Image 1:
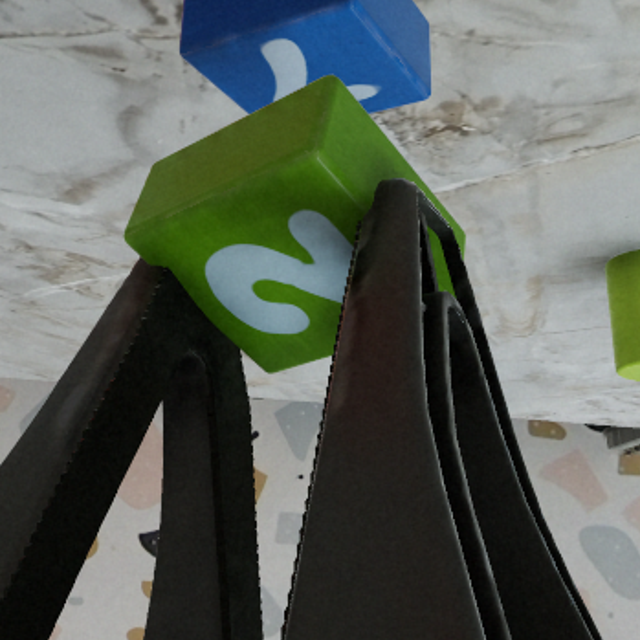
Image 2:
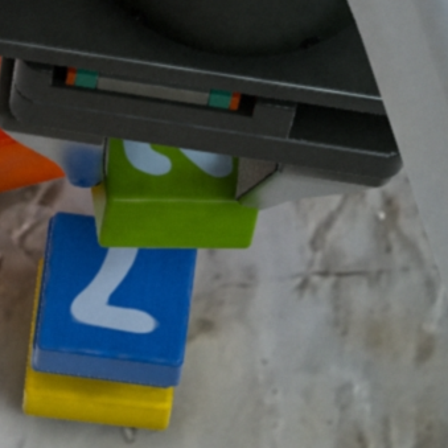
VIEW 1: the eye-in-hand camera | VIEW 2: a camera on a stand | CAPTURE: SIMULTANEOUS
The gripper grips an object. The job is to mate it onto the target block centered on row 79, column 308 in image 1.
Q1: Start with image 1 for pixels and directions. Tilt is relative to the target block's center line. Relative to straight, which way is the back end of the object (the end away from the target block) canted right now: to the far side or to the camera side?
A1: Camera side

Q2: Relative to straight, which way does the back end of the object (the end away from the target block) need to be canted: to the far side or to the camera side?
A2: Far side

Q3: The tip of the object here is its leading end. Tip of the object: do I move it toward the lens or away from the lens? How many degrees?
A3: Toward the lens, 21.6°

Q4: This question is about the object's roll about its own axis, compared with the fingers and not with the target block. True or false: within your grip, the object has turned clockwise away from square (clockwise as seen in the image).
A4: False

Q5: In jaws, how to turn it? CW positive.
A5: +10.7°

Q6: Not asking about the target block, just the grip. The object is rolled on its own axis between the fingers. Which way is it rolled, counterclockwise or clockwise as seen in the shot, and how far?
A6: Counterclockwise, 10.7°

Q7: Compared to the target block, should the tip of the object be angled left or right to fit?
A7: Left.

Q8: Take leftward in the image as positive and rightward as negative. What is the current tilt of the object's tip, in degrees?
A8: -8.7°

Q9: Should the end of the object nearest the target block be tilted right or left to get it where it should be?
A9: left

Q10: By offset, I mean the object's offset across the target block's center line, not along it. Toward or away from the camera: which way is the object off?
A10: Toward the camera

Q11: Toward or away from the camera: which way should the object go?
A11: Away from the camera

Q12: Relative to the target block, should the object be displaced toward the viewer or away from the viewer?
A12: Away from the viewer

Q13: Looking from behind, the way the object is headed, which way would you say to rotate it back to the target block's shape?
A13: Clockwise.

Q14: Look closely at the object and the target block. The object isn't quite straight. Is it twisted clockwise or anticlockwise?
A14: anticlockwise

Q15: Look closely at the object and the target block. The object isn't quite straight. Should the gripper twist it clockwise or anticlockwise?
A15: clockwise
